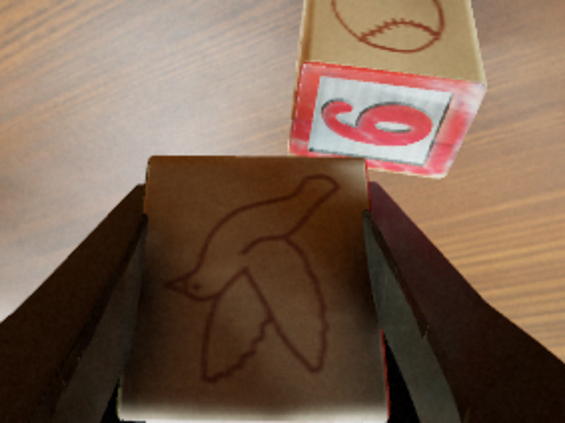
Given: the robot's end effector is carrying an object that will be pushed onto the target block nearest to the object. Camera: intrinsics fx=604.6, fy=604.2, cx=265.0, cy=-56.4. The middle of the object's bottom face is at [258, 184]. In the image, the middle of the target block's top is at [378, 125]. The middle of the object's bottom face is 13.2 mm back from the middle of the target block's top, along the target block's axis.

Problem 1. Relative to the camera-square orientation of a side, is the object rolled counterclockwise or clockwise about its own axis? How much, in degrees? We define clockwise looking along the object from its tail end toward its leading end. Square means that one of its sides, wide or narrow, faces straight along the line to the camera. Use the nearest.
counterclockwise, 1°
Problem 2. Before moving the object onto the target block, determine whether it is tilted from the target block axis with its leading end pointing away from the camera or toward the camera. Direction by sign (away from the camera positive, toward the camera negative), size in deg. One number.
-13
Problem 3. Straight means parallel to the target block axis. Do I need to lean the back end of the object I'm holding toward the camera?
Yes.
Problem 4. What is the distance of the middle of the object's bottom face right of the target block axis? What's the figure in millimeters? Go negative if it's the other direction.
-19.3
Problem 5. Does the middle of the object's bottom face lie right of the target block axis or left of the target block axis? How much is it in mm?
left, 19.3 mm
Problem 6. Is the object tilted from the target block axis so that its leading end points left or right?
left
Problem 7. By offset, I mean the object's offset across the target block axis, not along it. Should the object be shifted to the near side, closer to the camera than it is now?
No
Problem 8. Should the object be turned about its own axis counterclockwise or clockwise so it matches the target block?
clockwise
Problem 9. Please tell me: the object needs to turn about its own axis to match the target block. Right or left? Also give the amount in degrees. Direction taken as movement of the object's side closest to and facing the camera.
right, 2°
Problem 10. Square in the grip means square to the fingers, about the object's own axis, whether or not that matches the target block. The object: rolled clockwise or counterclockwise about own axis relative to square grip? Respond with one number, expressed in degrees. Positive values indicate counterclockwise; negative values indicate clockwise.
0
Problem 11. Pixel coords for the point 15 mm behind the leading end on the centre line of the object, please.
[256, 291]
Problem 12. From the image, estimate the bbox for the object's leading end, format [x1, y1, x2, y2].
[147, 151, 366, 209]
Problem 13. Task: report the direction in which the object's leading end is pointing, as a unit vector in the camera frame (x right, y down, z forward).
[0.01, -0.79, 0.61]
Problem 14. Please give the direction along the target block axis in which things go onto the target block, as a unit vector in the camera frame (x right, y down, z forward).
[0.12, -0.64, 0.76]
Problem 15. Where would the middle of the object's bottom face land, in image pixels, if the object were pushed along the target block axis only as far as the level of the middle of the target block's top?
[267, 113]
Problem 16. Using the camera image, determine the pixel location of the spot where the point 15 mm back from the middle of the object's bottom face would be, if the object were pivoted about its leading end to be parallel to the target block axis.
[244, 284]
